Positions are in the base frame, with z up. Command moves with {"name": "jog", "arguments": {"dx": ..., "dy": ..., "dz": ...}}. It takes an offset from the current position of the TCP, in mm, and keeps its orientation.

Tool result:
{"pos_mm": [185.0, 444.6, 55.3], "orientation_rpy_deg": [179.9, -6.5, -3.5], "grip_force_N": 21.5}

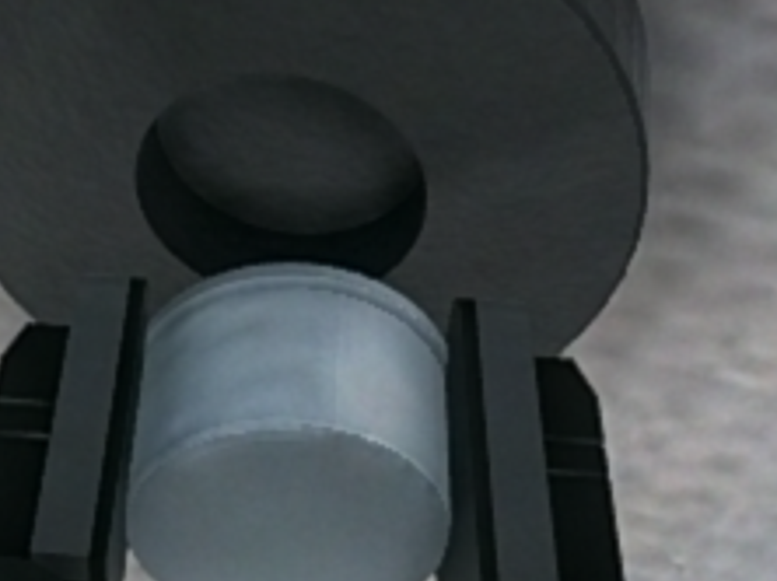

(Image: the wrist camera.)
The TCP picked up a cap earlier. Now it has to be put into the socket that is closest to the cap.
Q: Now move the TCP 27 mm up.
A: {"name": "jog", "arguments": {"dx": 0.0, "dy": 0.0, "dz": 27.0}}
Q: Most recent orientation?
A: [179.9, -6.5, -3.5]
